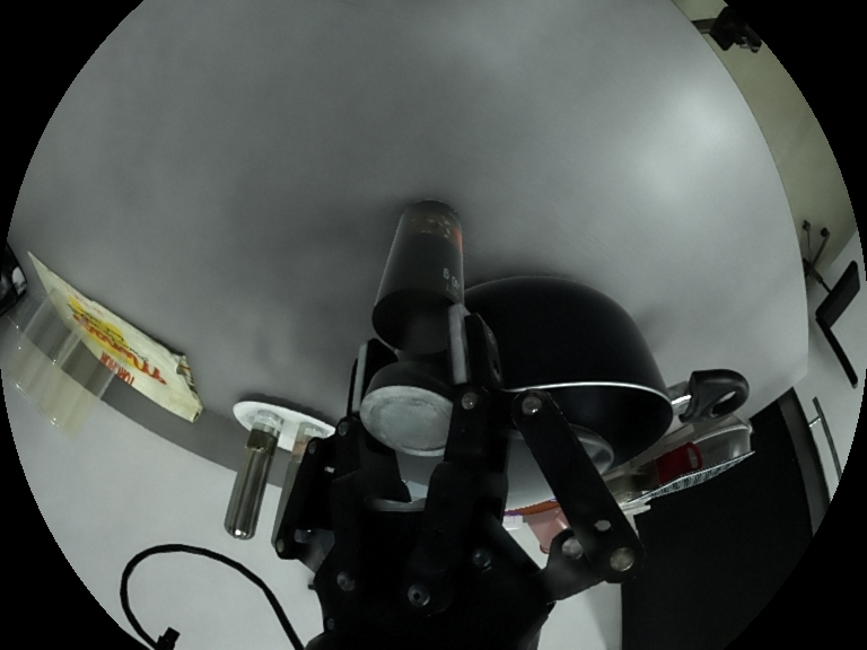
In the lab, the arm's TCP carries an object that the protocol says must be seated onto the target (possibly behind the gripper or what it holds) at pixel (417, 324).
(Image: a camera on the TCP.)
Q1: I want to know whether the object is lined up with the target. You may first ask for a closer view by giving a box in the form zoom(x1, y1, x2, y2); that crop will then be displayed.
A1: zoom(290, 220, 550, 480)
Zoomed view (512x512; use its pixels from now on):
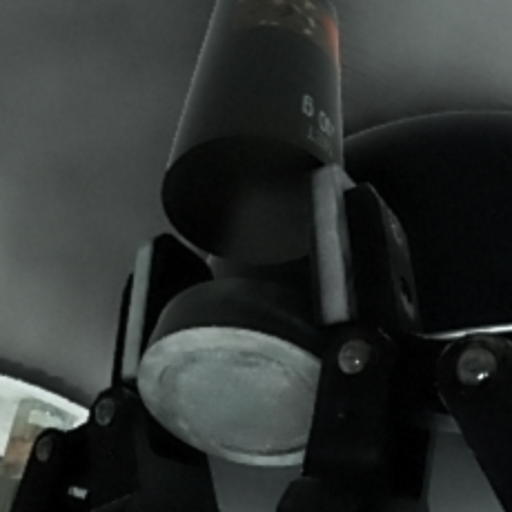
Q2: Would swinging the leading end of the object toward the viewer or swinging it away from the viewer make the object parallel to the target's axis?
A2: Toward
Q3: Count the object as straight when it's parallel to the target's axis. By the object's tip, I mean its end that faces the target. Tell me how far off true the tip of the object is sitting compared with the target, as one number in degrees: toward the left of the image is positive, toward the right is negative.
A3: -8°
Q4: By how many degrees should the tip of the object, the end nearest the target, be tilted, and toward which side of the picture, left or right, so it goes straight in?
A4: 8° to the left
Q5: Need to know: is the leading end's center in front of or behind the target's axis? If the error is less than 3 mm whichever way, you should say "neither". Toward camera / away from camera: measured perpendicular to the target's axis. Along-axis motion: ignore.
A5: Behind
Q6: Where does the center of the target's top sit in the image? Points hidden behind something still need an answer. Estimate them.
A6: (250, 206)
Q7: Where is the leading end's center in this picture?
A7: (255, 356)
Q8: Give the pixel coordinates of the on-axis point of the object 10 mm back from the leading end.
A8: (244, 396)
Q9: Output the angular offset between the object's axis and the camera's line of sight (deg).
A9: 51
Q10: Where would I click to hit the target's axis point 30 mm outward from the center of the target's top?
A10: (235, 323)
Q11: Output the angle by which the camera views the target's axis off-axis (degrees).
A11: 47
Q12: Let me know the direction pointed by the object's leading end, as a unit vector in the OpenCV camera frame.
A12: [0.17, -0.56, 0.81]
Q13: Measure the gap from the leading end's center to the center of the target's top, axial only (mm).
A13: 32
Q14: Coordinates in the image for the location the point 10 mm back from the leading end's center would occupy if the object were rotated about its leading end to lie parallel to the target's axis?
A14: (251, 402)
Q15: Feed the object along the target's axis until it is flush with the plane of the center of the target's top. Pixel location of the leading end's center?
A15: (267, 233)
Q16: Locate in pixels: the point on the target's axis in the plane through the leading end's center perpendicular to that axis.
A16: (234, 332)
